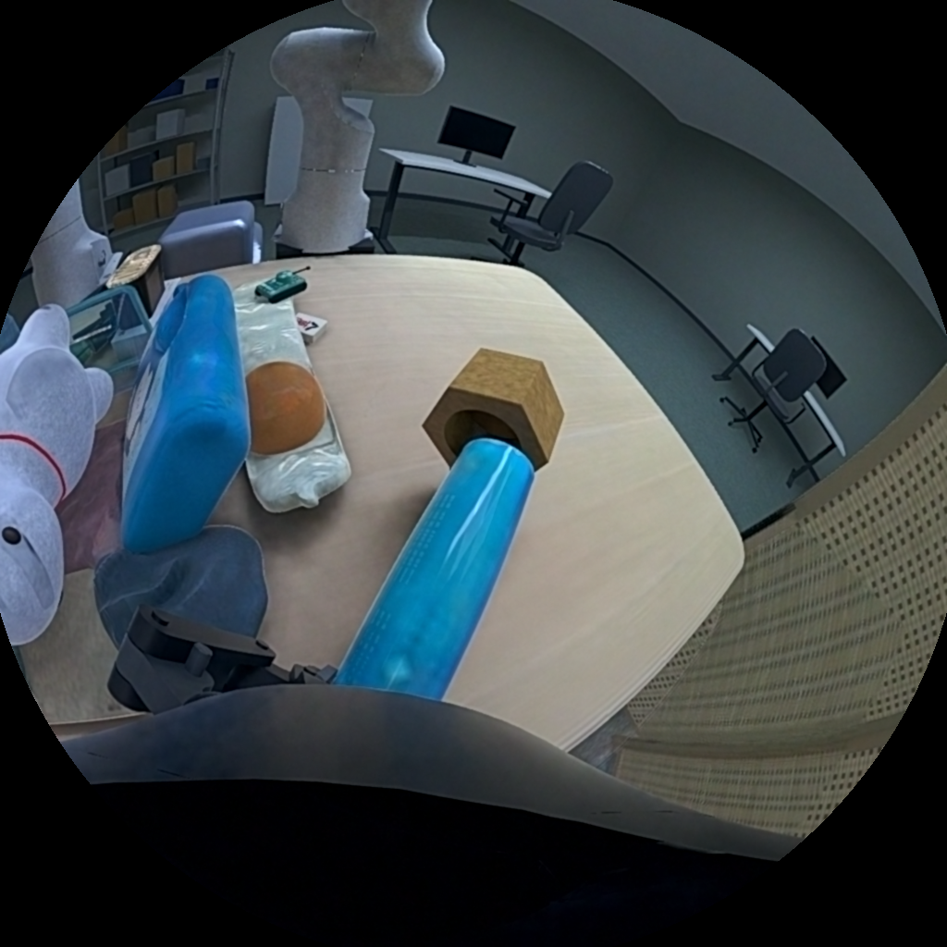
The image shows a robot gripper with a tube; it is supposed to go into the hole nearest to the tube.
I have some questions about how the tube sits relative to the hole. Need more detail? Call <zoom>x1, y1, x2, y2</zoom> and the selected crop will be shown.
<zoom>250, 320, 660, 730</zoom>
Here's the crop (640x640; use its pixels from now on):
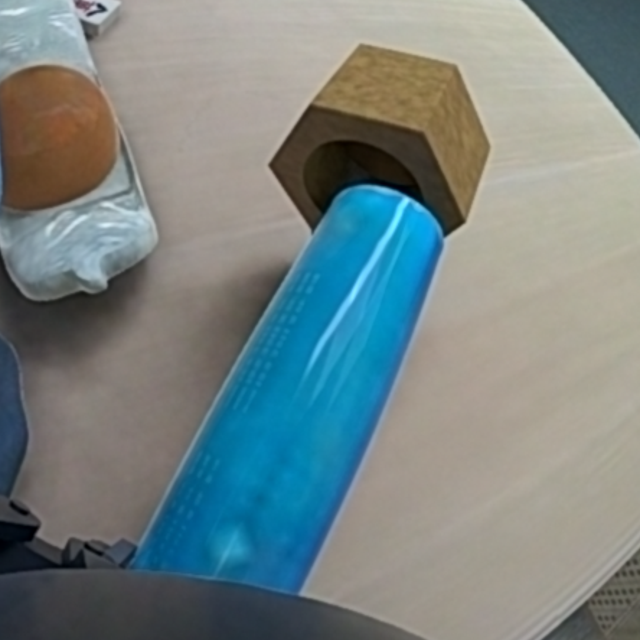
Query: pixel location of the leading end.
[388, 226]
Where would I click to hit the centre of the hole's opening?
[361, 193]
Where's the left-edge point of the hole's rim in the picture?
[304, 163]
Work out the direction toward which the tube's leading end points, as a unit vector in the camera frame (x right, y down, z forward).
[0.40, -0.76, 0.52]
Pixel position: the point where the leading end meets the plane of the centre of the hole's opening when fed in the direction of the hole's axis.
[396, 209]
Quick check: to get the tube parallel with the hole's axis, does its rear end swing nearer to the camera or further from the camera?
nearer
